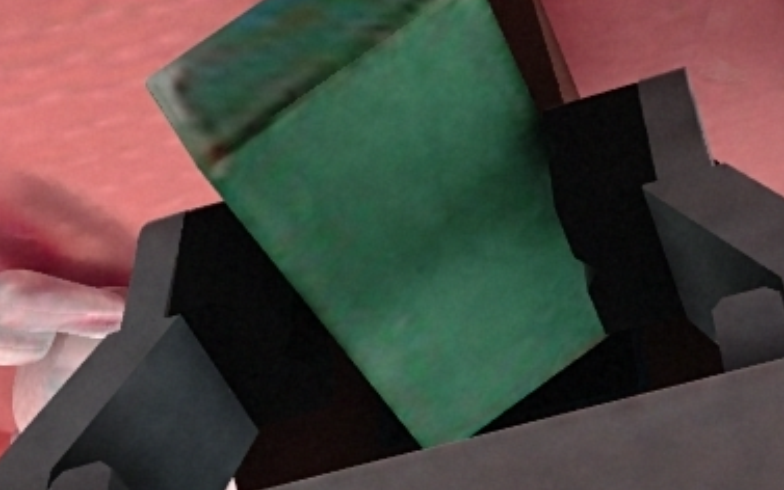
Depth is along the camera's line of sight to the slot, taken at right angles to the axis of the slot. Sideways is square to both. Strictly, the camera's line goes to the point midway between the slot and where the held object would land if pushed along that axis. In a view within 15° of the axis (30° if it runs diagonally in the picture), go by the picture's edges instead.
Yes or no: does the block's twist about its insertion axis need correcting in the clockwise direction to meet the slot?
Yes
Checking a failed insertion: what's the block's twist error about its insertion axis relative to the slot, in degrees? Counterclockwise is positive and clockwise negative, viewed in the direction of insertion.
27°
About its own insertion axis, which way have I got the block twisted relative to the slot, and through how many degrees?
Counterclockwise, through 27 degrees.
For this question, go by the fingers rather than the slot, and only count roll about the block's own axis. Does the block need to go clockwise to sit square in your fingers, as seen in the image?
Yes
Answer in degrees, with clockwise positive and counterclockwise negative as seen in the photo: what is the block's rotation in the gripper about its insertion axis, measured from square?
-25°
